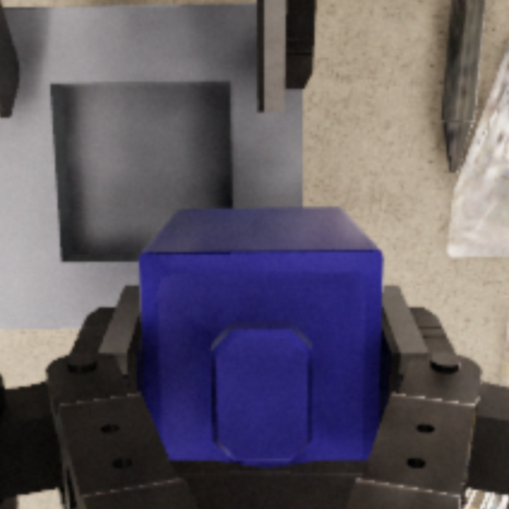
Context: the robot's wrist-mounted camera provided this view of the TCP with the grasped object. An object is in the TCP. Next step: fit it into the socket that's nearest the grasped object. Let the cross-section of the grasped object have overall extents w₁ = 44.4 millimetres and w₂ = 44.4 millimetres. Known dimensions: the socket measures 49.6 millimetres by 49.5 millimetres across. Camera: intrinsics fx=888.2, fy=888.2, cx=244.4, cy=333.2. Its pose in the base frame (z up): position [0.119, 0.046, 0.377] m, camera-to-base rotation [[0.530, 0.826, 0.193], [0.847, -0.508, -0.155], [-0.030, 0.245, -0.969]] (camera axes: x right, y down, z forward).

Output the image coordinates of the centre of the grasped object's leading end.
[260, 289]
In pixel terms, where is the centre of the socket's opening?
[143, 173]
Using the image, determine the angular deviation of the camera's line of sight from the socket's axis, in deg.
9 deg
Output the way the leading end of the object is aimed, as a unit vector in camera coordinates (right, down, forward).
[0.01, -0.24, 0.97]
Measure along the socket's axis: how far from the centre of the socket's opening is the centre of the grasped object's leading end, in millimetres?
Unclear when looking along the axis: about 0 to 18 mm. A look from the side would help.
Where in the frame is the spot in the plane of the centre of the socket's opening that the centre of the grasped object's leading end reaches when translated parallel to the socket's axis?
[261, 280]
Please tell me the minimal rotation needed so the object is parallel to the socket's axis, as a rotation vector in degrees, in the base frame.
[1, 0, 0]
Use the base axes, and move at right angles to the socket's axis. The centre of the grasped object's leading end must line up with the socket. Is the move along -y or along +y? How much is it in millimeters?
-y, 11.8 mm
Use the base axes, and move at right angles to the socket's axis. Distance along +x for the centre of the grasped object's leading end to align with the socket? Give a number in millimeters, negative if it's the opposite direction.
-42.8
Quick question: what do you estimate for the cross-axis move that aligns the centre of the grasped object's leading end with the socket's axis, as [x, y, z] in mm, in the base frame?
[-42.8, -11.8, 0.0]
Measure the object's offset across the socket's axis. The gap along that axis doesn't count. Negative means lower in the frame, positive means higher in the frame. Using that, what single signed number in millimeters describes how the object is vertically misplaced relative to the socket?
-30.0 mm
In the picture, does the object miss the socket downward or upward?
It misses downward in the picture.
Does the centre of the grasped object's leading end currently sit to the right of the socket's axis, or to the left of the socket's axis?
right
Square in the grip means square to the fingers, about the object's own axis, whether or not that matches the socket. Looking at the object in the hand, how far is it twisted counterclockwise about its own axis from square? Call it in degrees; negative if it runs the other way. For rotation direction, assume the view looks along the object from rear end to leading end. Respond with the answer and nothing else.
1
